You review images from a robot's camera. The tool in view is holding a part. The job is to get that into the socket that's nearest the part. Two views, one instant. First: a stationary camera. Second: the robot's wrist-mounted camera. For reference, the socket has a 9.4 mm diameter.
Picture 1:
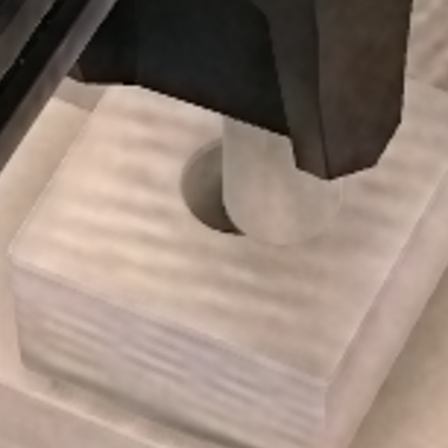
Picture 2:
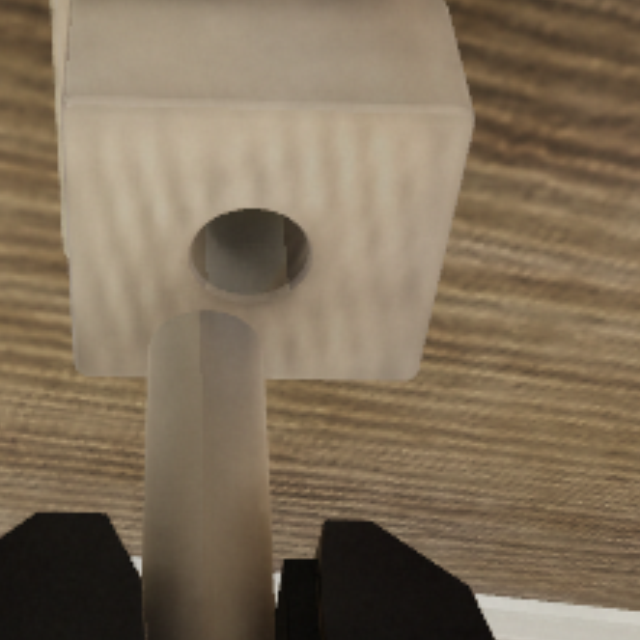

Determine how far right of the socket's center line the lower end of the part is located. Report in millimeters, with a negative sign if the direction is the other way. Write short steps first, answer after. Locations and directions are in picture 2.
Leading end at (205, 349), socket at (250, 259)
Gap along the axis ≈ 5.1 mm
Pushed straight in, it lands at (204, 304)
Its miss has a component of 47.5 px left
Scale that way ≈ 12.27 px/mm
Offset = 47.5 / 12.27 = 3.9 mm
=> -3.9

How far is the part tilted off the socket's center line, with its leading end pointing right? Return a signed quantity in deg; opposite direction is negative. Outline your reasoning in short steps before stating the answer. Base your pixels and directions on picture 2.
Leading end at (205, 349)
20 mm back along its center line: (207, 552)
If it were straight, that would be at (209, 550)
The difference has a component of 1.8 px left
At about 14.16 px/mm, that's 1.8 / 14.16 = 0.1 mm
Its back end leans asin(0.1 / 20) = 0° that way
=> 0

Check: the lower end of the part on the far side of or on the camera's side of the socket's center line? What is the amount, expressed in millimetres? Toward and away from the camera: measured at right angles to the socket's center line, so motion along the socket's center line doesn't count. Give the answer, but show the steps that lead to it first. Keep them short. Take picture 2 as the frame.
Picture 2: leading end at (205, 349), socket at (250, 259)
Picture 1: leading end at (282, 198), socket at (242, 182)
Let g be the gap along the axis, d the offset away from picture 2's camera, and s the offset to the right in picture 2
s ≈ -3.9 mm
In picture 2 it looks 7.0 mm out along the axis: 0.67 g + 0.75 d + 0.02 s = 7.0
In picture 1 it looks -1.3 mm out along the axis: 0.6 g - 0.3 d + 0.75 s = -1.3
Solving: g = 5.1 mm, d = 4.9 mm
=> far side, 4.9 mm
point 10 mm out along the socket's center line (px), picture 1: (241, 104)
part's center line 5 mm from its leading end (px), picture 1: (283, 159)
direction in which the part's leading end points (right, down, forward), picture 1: [0.07, 0.51, 0.86]
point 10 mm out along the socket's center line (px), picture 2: (255, 347)
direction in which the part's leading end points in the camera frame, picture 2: [-0.06, -0.76, 0.65]
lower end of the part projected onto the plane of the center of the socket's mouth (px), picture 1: (281, 236)
